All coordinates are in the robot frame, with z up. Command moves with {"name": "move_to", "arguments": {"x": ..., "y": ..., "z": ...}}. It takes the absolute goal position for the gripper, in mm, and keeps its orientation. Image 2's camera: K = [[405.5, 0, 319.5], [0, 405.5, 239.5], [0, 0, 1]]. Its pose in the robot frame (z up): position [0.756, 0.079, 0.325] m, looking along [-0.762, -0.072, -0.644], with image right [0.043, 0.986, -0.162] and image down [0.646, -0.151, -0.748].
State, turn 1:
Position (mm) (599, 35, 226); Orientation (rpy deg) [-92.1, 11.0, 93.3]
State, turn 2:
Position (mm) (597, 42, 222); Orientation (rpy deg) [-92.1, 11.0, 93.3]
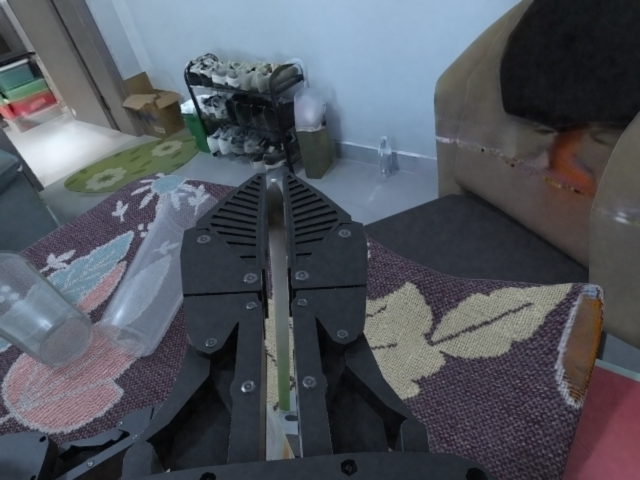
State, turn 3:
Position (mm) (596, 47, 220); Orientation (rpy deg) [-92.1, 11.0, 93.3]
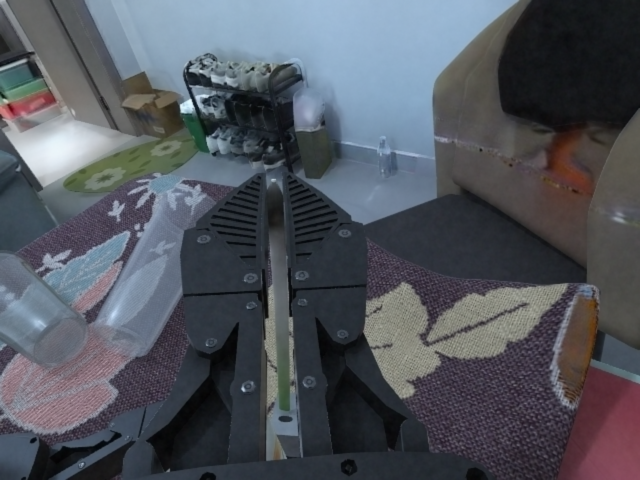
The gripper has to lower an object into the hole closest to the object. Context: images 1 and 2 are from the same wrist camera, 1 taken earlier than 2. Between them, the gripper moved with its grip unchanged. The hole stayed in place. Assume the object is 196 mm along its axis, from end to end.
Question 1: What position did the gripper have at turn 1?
(599, 35, 226)
